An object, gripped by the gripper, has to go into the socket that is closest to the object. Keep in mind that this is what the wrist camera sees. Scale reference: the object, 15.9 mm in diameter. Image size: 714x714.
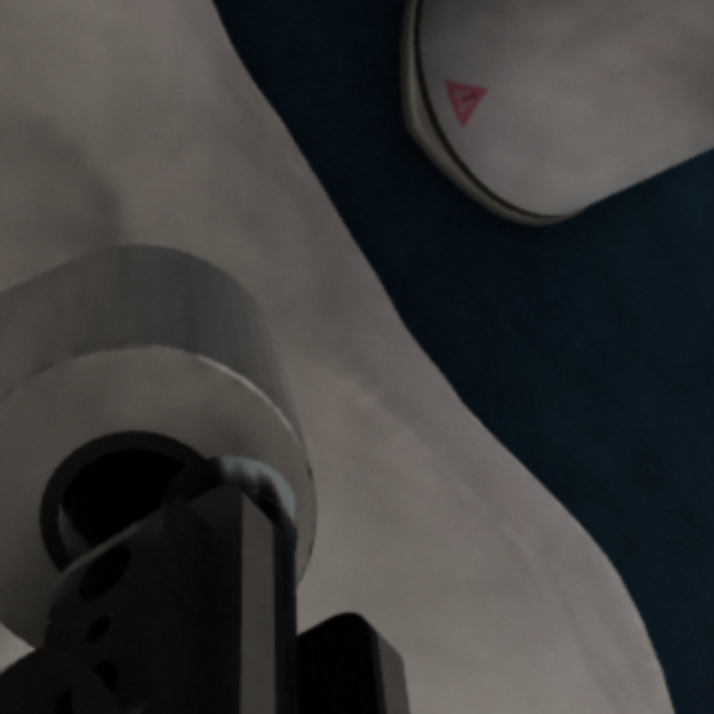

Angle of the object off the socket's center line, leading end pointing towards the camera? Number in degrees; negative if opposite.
15.3
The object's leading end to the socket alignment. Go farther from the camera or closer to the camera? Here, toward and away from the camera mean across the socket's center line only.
Farther
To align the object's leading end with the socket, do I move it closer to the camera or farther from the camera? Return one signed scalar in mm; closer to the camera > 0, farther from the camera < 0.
-4.9
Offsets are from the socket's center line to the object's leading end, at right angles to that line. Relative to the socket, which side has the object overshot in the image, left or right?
Right
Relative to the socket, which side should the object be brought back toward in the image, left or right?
Left
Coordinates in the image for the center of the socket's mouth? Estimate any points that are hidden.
(135, 521)
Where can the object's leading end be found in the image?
(229, 508)
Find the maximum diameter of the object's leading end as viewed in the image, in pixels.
134
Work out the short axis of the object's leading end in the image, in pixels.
104
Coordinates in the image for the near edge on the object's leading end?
(227, 454)
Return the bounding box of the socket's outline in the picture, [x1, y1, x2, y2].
[59, 449, 212, 589]
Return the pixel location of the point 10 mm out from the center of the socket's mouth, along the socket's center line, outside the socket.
(134, 555)
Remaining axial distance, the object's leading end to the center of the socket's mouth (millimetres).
8.4 mm
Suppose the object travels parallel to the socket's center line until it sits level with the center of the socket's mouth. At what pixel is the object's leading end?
(226, 481)
